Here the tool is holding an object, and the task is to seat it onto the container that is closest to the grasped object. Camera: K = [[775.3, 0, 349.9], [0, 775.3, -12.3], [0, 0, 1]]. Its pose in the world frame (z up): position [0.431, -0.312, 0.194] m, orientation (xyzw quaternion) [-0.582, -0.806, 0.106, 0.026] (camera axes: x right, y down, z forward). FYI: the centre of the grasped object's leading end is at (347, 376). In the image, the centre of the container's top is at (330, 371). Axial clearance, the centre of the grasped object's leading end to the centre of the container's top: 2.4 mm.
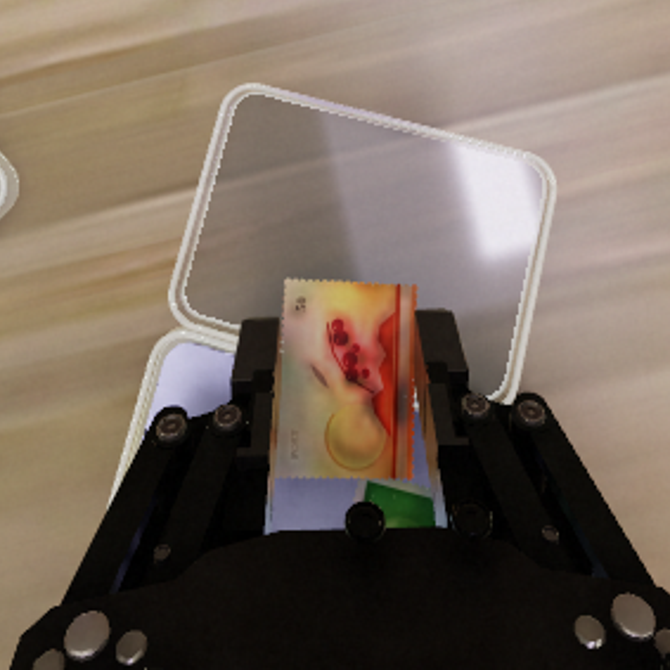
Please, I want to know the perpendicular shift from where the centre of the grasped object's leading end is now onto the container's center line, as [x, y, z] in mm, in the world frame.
[1.0, -4.0, 0.0]

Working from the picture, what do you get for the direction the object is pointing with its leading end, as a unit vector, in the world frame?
[0.05, -0.10, -0.99]

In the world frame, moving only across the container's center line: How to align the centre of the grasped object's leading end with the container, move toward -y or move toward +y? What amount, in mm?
4.0 mm -y

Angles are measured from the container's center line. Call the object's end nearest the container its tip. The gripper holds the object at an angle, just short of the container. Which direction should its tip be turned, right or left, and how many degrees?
Right, 5 degrees

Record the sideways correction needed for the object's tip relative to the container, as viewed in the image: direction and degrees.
Right, 5°

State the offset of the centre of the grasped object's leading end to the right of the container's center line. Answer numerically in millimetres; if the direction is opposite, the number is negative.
3.9

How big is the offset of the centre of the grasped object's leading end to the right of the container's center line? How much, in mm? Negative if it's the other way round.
3.9

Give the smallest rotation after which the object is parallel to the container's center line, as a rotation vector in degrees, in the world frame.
[6, 3, 0]

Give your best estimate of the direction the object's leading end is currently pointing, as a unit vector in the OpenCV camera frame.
[-0.03, 0.22, 0.98]

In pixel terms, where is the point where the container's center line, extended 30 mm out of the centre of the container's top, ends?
(312, 416)

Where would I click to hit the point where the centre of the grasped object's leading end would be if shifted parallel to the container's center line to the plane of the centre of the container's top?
(348, 373)

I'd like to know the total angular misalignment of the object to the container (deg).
6
